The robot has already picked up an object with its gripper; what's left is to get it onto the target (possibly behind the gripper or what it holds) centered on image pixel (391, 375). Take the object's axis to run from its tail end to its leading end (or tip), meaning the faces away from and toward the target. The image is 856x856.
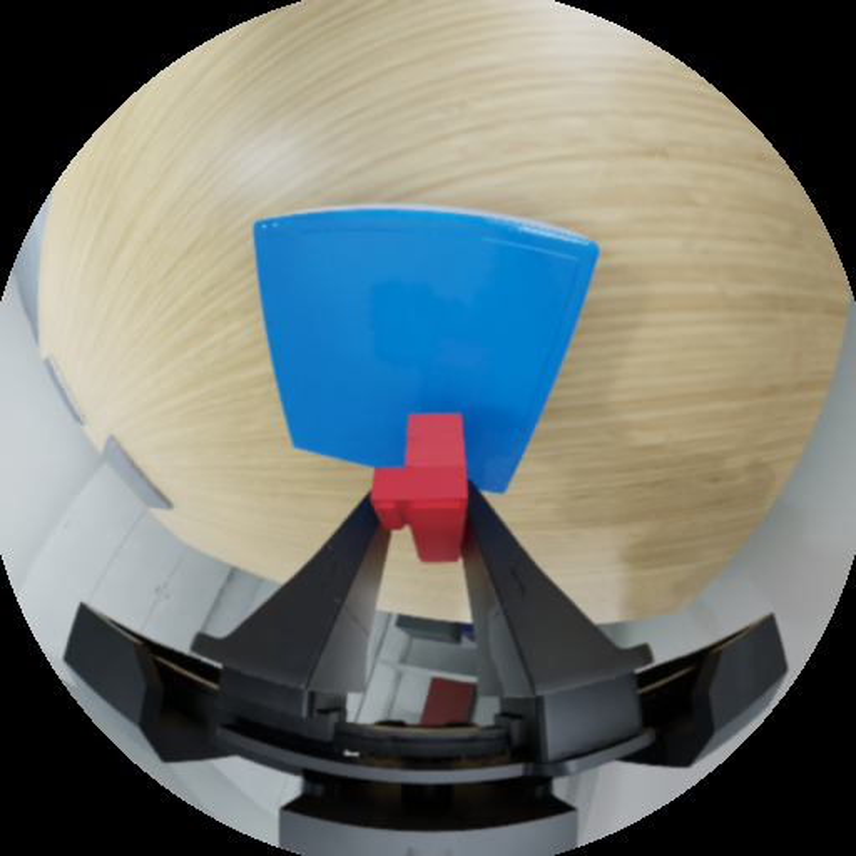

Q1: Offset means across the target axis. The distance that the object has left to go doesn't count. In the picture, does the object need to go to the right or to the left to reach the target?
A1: It needs to go to the left.
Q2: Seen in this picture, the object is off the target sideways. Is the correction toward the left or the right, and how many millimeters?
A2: Toward the left, 26 mm
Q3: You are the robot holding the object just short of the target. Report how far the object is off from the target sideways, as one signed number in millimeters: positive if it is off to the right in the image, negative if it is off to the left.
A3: +26 mm
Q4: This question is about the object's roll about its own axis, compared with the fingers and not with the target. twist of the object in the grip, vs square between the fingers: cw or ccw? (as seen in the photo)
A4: ccw
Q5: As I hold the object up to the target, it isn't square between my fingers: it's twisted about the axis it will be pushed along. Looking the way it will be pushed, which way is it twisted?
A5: Counterclockwise
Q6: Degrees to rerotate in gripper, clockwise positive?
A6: +4°
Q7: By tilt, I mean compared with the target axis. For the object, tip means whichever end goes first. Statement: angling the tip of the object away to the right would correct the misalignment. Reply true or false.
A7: true
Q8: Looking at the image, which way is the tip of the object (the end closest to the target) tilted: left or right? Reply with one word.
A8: left
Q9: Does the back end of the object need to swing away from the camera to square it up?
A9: No
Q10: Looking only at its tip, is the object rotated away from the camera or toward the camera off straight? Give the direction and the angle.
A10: Toward the camera, 3°
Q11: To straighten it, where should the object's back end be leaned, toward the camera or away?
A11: It should be leaned toward the camera.
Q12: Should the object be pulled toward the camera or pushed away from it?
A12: pulled
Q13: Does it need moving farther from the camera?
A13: No.
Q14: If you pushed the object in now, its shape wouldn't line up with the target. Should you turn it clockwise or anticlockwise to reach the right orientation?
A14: Turn it clockwise.
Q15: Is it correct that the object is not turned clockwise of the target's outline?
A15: Yes
